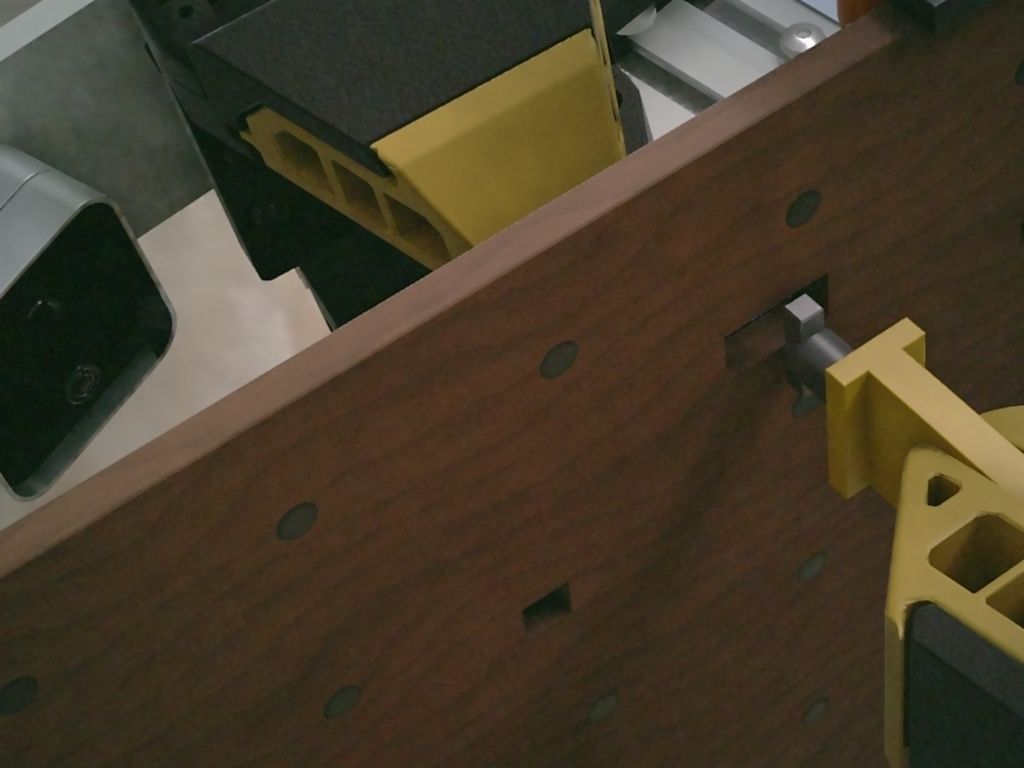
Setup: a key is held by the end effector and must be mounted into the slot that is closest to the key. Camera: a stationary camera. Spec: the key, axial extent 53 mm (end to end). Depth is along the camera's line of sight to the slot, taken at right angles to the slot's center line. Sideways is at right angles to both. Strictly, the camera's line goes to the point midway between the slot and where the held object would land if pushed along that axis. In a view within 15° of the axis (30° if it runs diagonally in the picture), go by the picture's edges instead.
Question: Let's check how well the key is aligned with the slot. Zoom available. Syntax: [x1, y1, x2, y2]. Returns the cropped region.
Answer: [620, 210, 920, 510]
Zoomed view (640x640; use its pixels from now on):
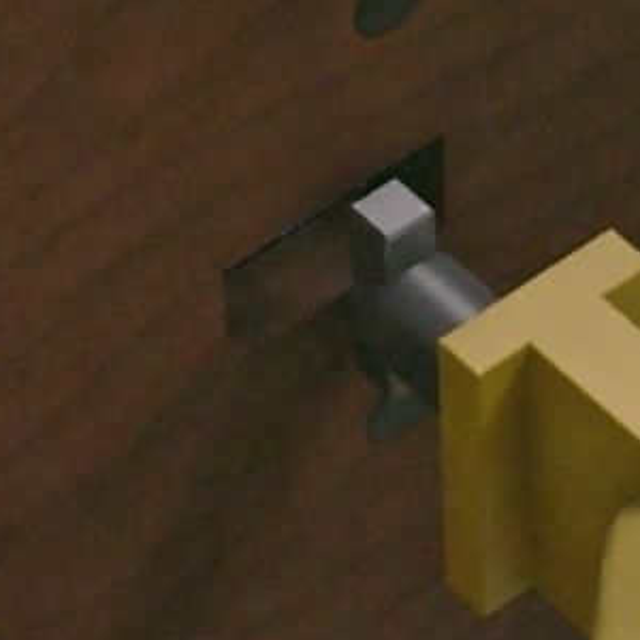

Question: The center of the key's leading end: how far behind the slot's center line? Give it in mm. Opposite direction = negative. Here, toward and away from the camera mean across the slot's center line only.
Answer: 2.7

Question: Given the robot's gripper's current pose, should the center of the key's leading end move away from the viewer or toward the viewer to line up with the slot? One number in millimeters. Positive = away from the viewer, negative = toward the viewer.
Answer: -2.7

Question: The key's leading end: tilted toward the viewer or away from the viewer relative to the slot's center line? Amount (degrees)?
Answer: 1 deg away

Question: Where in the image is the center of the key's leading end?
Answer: [374, 273]

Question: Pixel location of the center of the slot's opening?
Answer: [334, 248]

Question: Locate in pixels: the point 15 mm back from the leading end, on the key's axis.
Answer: [527, 409]

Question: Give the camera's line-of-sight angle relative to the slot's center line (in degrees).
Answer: 59

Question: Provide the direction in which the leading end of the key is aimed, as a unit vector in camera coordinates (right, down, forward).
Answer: [-0.58, -0.58, 0.57]

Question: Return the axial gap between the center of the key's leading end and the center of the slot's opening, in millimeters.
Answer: 1.8

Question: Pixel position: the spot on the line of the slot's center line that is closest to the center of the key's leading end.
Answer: [352, 264]

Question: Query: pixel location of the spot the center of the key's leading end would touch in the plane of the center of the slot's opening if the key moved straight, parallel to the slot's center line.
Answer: [357, 257]
